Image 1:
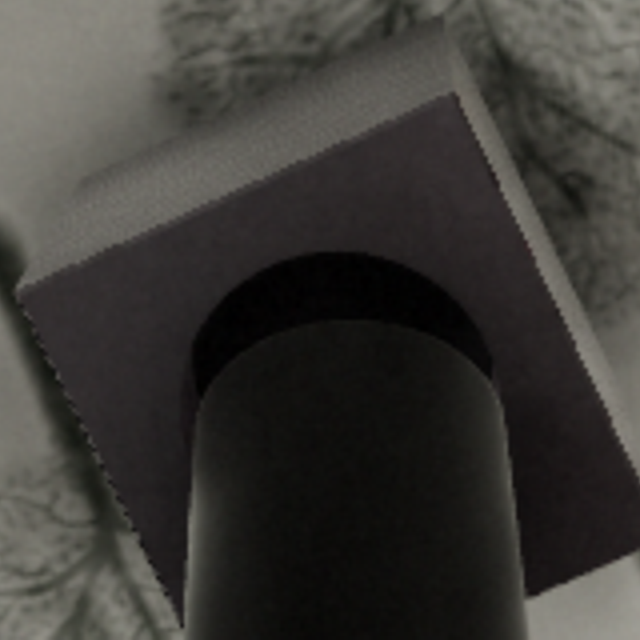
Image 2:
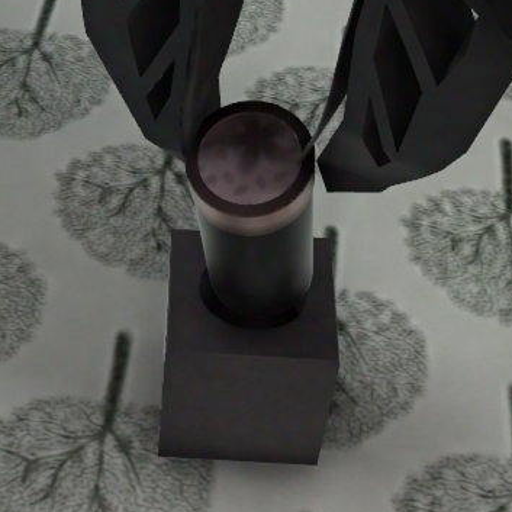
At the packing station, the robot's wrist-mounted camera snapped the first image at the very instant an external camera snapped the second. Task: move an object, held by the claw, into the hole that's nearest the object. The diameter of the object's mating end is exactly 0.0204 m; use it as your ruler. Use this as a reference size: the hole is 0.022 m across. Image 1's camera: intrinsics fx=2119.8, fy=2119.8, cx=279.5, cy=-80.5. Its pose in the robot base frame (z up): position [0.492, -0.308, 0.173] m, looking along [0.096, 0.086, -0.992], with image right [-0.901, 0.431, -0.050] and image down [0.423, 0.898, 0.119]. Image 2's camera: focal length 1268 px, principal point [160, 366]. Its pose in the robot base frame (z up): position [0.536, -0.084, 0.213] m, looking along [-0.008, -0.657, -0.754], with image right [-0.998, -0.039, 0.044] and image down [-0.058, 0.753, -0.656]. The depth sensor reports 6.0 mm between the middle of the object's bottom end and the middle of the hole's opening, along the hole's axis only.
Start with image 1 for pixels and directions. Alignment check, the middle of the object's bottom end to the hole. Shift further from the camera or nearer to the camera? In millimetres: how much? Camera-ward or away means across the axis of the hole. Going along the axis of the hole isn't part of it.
further, 0.2 mm
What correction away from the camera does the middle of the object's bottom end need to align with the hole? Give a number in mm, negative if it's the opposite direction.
+0.2
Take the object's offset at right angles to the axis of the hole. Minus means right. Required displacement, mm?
0.8 mm
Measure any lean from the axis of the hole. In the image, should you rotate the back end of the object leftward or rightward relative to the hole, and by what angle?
Leftward, 3°
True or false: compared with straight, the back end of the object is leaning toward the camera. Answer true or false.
false
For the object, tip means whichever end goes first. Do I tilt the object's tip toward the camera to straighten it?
No.
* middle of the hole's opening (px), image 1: [339, 407]
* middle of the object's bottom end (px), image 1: [349, 436]
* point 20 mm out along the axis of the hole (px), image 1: [331, 525]
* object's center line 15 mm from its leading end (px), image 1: [355, 617]
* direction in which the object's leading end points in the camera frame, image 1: [0.01, -0.51, 0.86]
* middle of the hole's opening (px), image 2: [253, 289]
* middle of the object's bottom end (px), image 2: [260, 268]
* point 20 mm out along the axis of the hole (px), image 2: [264, 214]
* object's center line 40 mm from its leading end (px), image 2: [251, 174]
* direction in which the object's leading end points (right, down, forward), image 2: [0.11, 0.32, 0.94]
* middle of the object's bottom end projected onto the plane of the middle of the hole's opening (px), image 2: [257, 290]
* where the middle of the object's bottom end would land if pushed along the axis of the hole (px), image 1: [351, 405]
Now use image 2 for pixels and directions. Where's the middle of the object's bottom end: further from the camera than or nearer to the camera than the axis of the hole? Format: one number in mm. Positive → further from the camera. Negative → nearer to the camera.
-0.1
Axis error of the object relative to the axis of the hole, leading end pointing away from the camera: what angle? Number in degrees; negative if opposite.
+23
